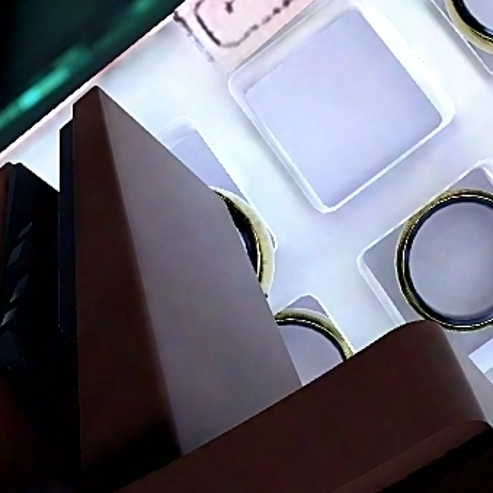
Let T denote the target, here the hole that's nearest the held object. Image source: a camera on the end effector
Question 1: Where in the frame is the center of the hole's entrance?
(166, 227)

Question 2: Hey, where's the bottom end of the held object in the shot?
(202, 261)

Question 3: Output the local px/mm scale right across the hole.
5.8

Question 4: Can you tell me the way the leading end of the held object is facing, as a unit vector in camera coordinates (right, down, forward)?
[0.46, 0.07, 0.89]

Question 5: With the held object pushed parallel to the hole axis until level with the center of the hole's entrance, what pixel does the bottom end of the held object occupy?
(212, 258)

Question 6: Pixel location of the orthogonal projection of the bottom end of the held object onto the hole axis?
(154, 228)

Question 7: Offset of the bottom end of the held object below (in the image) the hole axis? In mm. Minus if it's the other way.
5.2

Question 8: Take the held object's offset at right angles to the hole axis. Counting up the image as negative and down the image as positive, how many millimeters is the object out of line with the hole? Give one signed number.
+5.2 mm

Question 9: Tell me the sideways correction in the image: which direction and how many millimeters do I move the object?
Left, 7.7 mm

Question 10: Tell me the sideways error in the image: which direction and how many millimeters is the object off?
Right, 7.7 mm

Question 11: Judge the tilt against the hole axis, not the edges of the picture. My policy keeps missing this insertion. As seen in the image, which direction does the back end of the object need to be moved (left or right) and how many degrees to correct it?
Right, 7 degrees

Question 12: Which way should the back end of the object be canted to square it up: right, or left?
It should be canted right.
